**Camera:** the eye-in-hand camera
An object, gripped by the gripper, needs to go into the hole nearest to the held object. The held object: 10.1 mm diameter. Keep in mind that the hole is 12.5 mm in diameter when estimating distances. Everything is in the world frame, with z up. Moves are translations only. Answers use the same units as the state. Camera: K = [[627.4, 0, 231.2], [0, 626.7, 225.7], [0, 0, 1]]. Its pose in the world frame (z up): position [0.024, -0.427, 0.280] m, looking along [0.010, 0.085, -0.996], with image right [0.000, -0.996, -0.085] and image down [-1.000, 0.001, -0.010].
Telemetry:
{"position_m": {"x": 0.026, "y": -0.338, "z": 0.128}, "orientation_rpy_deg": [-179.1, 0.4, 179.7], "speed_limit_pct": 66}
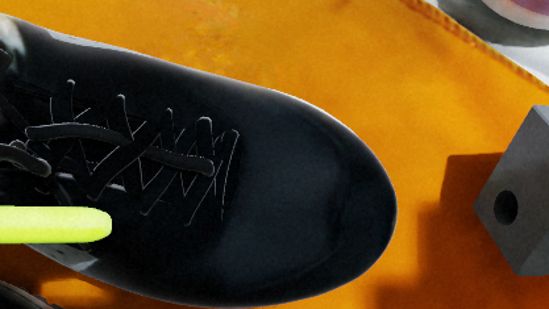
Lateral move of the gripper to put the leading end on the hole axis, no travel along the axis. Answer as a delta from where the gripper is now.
{"x": 0.008, "y": 0.001, "z": -0.003}
